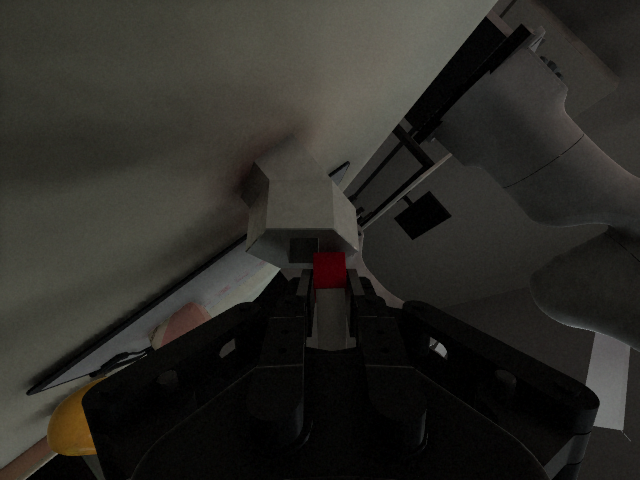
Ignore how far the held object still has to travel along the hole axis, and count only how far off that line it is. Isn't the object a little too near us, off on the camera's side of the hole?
No

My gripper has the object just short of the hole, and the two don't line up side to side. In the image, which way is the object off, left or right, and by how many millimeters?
Right, 15.5 mm

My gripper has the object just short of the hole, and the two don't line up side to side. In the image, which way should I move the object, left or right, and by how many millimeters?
Left, 15.5 mm
